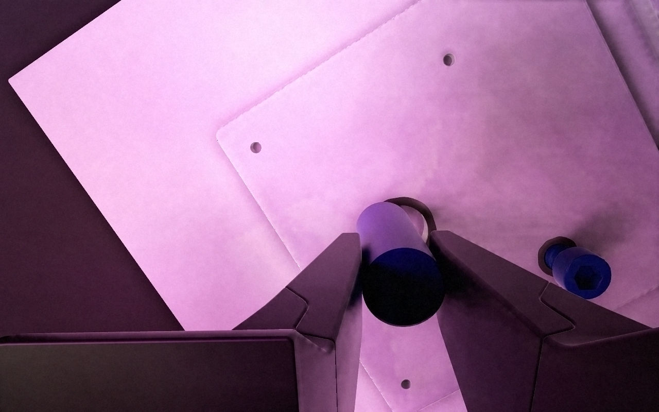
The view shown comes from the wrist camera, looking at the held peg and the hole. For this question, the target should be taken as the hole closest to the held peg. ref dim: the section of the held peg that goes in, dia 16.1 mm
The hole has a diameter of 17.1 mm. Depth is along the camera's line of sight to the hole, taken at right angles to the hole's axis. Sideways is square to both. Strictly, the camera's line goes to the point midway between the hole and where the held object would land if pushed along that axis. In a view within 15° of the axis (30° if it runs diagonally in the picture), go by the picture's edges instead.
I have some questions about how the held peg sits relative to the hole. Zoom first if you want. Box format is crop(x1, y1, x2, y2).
crop(330, 140, 480, 290)
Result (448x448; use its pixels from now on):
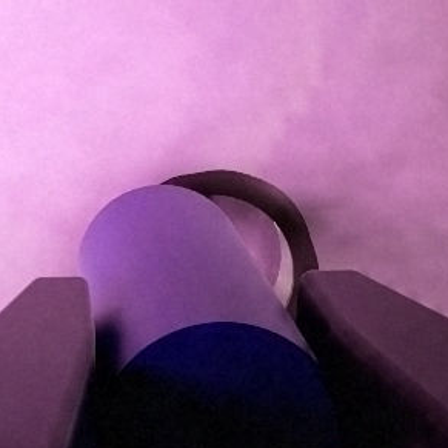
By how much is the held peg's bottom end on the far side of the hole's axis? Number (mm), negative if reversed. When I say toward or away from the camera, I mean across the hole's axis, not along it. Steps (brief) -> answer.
Leading end at (159, 264), hole at (210, 276)
Gap along the axis ≈ 7.2 mm
Pushed straight in, it lands at (154, 247)
Its miss has a component of 47.3 px towards the camera
Scale that way ≈ 9.47 px/mm
Offset = 47.3 / 9.47 = 5.0 mm
Answer: -5.0
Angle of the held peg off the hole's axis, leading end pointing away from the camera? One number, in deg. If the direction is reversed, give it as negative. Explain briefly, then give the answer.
If it were straight, the held peg would be seen about 15° from end-on
It's seen about 14° from end-on
Its rear end leans 15 - 14 = 1° towards the camera, so its leading end points away from the camera
Answer: 1
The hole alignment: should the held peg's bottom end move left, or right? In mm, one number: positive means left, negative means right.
-4.2
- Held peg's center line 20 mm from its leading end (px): (179, 320)
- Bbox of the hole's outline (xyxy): [127, 195, 293, 356]
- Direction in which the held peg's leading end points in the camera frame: [0.02, -0.19, 0.98]
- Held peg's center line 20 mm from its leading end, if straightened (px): (179, 323)
